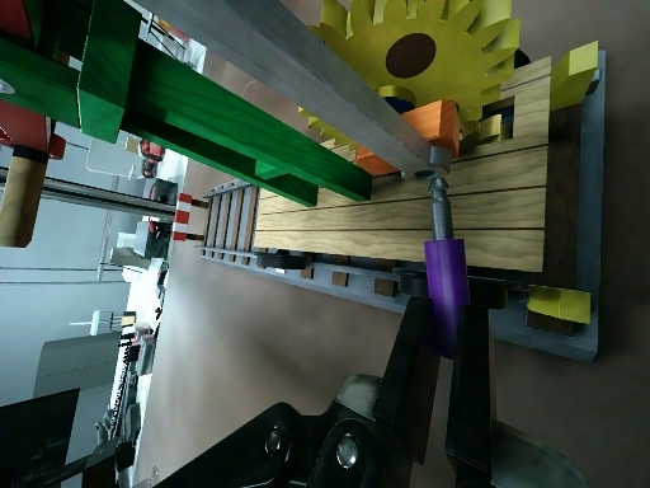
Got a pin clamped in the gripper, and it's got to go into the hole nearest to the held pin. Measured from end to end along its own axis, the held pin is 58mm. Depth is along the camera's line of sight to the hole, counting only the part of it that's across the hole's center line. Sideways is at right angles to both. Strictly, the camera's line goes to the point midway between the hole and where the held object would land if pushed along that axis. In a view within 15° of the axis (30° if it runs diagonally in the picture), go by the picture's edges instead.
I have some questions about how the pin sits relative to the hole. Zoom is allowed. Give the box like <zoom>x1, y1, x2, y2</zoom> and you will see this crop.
<zoom>370, 140, 500, 270</zoom>
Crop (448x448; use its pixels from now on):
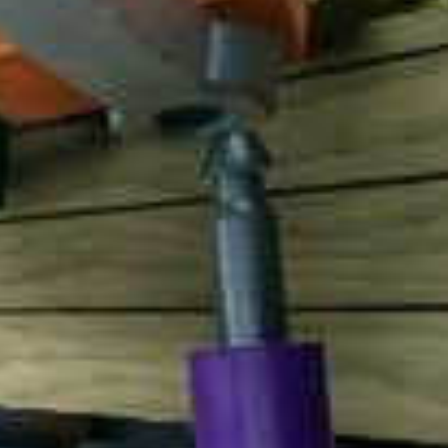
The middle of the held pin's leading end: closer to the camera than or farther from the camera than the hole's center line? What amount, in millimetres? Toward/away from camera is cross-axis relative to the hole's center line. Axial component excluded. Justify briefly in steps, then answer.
Leading end at [233, 137], hole at [188, 123]
Gap along the axis ≈ 2.1 mm
Pushed straight in, it lands at [234, 115]
Its miss has a component of 3.8 px closer to the camera
Scale that way ≈ 4.04 px/mm
Offset = 3.8 / 4.04 = 0.9 mm
So: 0.9 mm closer
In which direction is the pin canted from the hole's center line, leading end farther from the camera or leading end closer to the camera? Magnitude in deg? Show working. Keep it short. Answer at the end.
If it were straight, the pin would be seen about 69° from end-on
It's seen about 79° from end-on
Its rear end leans 79 - 69 = 10° farther from the camera, so its leading end points closer to the camera
So: 10° closer
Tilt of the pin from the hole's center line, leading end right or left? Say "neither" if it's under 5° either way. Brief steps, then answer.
Leading end at [233, 137]
20 mm back along its center line: [253, 347]
If it were straight, that would be at [219, 347]
The difference has a component of 36.1 px right
At about 11.92 px/mm, that's 36.1 / 11.92 = 3.0 mm
Its rear end leans asin(3.0 / 20) = 9° that way, so its leading end points left
So: Left
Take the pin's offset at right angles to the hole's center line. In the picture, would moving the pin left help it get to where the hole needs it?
Yes
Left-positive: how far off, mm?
-4.0 mm
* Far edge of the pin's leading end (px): [231, 143]
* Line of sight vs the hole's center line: 68°
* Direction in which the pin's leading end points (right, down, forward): [-0.11, -0.99, -0.03]
